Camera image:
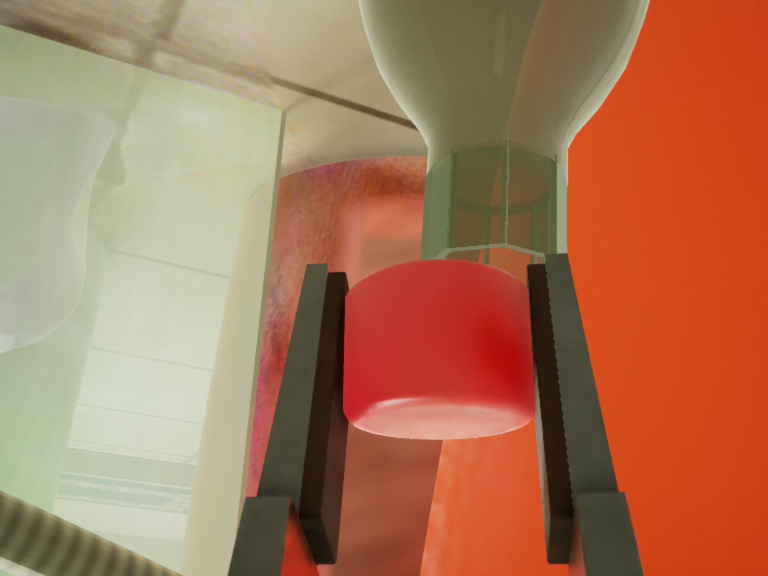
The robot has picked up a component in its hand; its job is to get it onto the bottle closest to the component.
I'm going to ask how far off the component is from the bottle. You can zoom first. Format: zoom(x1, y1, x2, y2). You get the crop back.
zoom(220, 120, 630, 530)
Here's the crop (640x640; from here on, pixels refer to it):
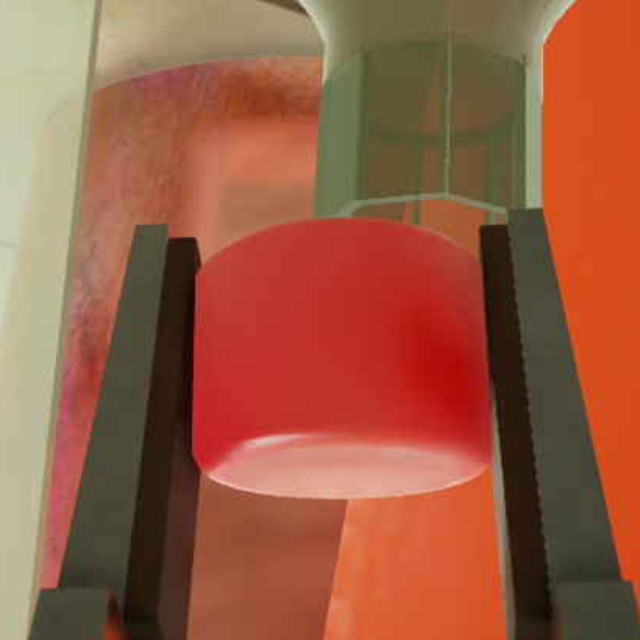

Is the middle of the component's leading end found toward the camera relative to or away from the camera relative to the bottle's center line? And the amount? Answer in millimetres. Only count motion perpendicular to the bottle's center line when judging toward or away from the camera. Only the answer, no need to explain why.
Toward, 4.9 mm

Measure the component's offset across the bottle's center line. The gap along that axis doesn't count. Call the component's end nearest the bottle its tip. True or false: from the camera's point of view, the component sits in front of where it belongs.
True

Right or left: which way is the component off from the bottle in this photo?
It's off to the left.

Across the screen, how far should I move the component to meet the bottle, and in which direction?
9.6 mm to the right

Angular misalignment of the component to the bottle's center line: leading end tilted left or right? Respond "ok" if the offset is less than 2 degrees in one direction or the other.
Left

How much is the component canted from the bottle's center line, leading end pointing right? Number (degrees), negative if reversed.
-4

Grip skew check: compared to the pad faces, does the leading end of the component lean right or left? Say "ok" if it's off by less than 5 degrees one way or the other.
ok
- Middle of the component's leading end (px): [339, 267]
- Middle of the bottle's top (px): [427, 240]
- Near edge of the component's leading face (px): [337, 211]
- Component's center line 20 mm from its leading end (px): [342, 446]
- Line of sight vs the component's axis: 69 degrees
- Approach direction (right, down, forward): [0.07, -0.93, 0.37]
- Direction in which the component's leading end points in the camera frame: [0.01, -0.93, 0.37]
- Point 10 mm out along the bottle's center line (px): [424, 323]
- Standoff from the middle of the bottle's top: 5.7 mm
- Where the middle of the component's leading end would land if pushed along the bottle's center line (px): [342, 219]
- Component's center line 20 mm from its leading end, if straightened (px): [329, 446]
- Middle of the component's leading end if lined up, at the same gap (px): [425, 287]
